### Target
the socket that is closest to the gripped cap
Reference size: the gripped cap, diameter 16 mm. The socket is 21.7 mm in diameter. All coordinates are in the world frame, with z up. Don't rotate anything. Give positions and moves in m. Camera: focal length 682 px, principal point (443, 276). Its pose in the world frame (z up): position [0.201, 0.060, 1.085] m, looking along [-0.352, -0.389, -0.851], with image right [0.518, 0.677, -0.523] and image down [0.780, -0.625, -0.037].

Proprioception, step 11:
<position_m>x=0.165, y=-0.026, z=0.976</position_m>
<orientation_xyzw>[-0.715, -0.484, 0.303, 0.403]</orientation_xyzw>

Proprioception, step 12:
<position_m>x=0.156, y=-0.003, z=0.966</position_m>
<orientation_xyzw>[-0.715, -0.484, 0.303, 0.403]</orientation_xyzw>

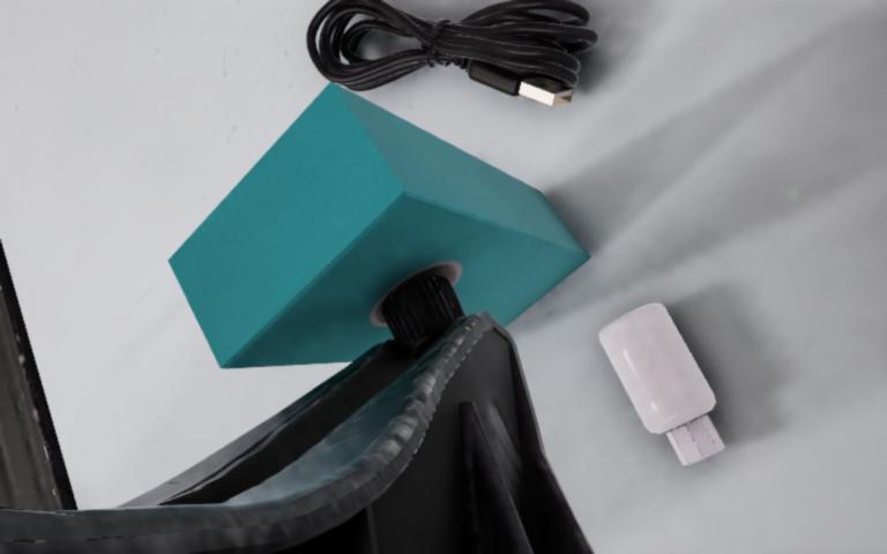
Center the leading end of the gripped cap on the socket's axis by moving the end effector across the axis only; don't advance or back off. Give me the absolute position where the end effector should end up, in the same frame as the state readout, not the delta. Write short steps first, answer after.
Now at x=0.156, y=-0.003, z=0.966
Move by x=0.000, y=-0.004, z=-0.009
x: 0.156 + 0.000 = 0.156
y: -0.003 - 0.004 = -0.007
z: 0.966 - 0.009 = 0.957
Answer: x=0.156, y=-0.007, z=0.957
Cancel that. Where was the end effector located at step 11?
x=0.165, y=-0.026, z=0.976
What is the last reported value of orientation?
[-0.715, -0.484, 0.303, 0.403]
